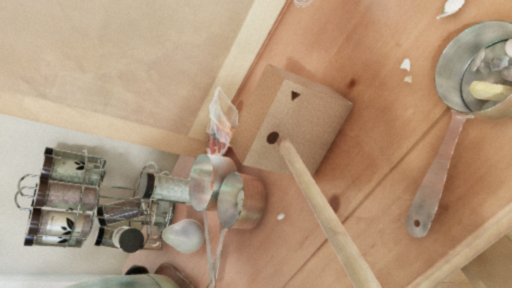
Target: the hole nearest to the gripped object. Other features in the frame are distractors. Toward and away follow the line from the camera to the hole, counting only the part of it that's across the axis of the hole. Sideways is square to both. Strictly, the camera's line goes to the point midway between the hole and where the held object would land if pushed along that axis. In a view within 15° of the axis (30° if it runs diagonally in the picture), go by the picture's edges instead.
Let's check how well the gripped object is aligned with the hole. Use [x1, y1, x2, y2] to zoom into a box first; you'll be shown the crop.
[250, 90, 350, 190]
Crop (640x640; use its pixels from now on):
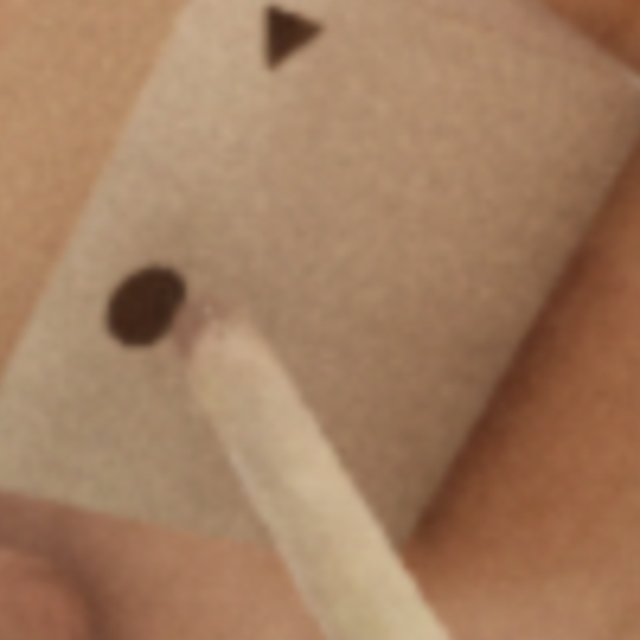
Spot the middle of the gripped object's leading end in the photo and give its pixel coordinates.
(203, 322)
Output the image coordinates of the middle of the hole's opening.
(147, 306)
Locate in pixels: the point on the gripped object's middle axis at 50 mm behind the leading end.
(305, 501)
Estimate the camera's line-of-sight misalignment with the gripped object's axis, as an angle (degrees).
30°
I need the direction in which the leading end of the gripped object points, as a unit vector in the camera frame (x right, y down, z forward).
[-0.19, -0.45, 0.87]
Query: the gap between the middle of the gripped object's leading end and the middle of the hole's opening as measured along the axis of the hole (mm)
19.7 mm
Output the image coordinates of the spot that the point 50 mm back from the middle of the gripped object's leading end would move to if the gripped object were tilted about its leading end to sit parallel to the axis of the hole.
(367, 517)
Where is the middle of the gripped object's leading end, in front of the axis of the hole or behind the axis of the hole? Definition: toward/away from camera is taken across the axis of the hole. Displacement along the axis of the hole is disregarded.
In front
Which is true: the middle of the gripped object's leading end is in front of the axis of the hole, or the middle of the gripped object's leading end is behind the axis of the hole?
In front
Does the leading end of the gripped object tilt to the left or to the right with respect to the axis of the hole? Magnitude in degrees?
Right, 5°
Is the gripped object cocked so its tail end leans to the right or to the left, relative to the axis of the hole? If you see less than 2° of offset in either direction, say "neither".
Left
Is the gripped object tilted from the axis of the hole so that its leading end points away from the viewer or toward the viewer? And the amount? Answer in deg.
Away, 9°
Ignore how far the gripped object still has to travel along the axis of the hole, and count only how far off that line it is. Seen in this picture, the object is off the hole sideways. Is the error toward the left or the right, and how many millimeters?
Toward the right, 4.9 mm
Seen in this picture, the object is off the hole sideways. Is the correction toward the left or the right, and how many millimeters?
Toward the left, 4.9 mm
